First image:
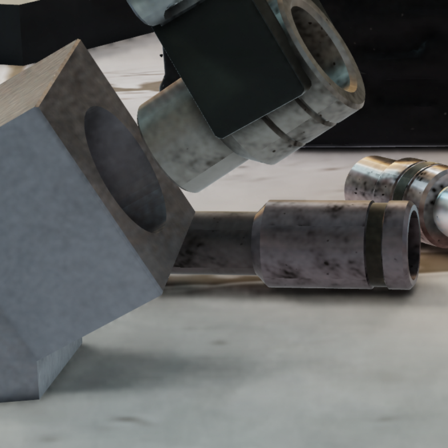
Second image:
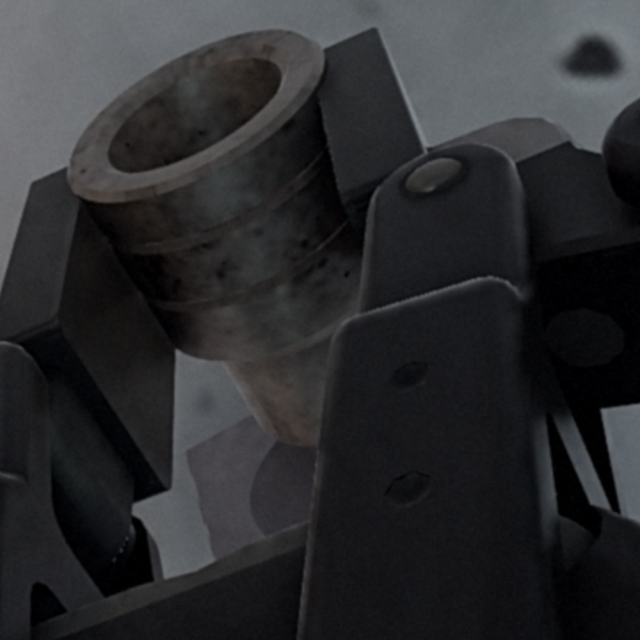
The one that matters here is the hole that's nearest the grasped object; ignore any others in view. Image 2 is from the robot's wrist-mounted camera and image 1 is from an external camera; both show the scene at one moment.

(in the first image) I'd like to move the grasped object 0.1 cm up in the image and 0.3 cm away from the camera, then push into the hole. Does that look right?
Not yet. Swing the grasped object's back end 4.3° down in the image, pivoting on its leading end. Then make that move, and slide it straight in.
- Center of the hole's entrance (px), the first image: (125, 169)
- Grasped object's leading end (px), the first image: (168, 149)
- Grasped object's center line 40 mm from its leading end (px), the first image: (314, 51)
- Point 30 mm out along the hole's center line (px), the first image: (238, 106)
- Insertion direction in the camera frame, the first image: [-0.81, 0.45, 0.37]
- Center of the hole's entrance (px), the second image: (358, 459)
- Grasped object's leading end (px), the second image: (339, 382)
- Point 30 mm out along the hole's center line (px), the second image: (257, 282)
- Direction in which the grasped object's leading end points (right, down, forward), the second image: [0.42, 0.73, 0.53]
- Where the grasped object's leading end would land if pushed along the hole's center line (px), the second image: (377, 448)
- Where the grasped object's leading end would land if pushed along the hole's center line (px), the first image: (123, 174)
